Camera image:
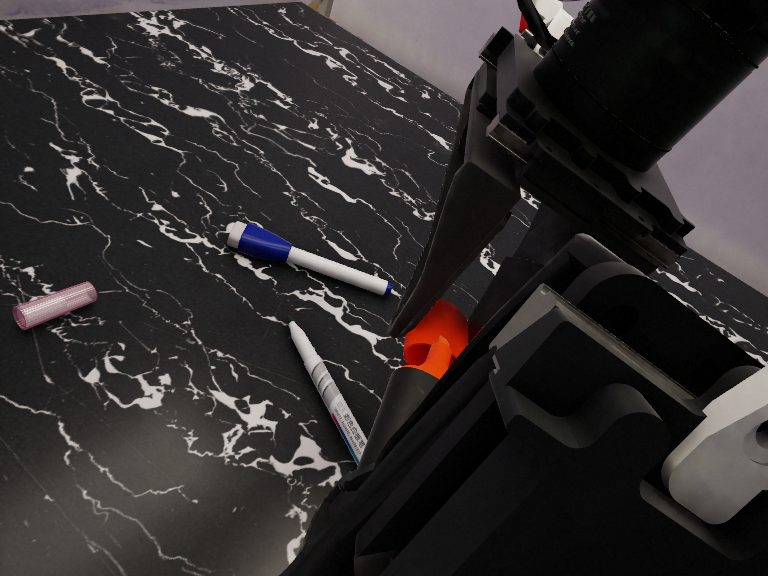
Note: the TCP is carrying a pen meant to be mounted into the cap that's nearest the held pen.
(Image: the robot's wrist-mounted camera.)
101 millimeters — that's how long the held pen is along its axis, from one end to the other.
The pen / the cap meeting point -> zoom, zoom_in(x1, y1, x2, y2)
zoom_in(390, 240, 570, 420)
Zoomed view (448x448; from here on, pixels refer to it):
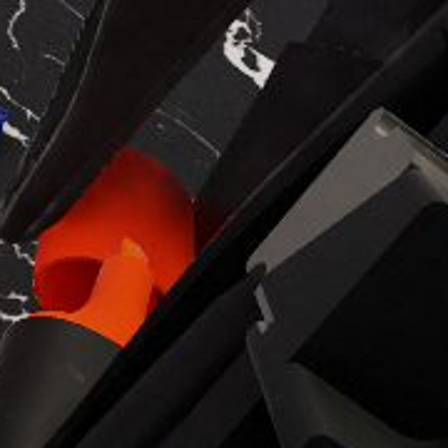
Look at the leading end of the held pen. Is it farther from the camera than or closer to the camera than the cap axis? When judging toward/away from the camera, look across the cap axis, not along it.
Closer
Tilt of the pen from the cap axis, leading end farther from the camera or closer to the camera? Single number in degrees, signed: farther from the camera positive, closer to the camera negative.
-4
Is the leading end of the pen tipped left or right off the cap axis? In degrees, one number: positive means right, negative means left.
8
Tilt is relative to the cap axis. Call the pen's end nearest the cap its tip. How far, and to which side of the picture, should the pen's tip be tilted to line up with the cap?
8° to the left
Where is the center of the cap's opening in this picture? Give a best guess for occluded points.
[113, 309]
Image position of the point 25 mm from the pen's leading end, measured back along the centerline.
[98, 368]
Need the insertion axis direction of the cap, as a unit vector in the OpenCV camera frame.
[0.13, -0.57, 0.81]
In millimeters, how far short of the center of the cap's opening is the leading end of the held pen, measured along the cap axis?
3 mm
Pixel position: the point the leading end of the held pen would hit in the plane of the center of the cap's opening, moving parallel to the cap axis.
[137, 232]
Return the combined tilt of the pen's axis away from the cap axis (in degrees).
9 degrees
